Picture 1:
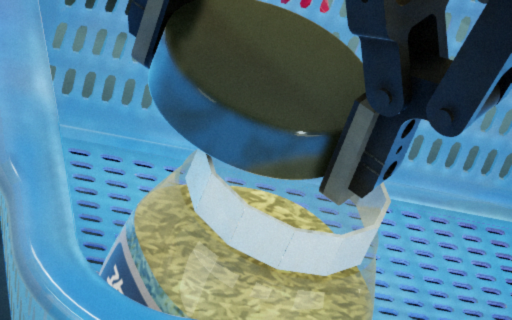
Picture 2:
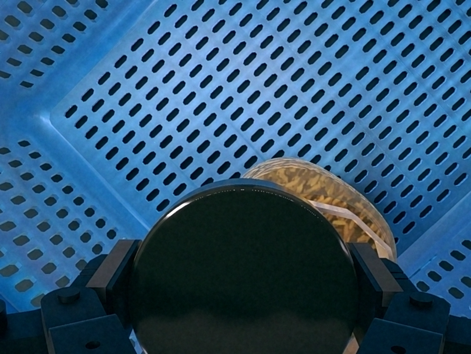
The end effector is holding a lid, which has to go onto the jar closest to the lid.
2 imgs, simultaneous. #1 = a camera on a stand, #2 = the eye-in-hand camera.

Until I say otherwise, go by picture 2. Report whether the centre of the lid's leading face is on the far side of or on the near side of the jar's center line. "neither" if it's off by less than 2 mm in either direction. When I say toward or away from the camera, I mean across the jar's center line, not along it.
near side
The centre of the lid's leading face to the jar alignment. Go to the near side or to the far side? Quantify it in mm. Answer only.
far side, 11 mm
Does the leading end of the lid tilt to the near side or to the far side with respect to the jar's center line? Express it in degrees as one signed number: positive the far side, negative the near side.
-1
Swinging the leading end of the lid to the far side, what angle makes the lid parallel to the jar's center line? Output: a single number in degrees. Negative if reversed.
+1
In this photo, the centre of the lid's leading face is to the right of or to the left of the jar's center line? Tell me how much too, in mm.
left, 20 mm
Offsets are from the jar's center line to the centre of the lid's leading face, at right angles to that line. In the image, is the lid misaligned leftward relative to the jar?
Yes
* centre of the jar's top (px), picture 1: [297, 170]
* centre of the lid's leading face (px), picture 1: [252, 109]
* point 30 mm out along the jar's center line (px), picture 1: [335, 88]
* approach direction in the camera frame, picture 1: [-0.35, 0.77, 0.54]
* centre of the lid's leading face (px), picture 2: [242, 279]
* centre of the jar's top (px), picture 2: [312, 294]
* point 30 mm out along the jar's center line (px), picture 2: [329, 333]
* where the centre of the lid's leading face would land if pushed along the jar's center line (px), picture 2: [242, 275]
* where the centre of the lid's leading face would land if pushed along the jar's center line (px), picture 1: [247, 121]
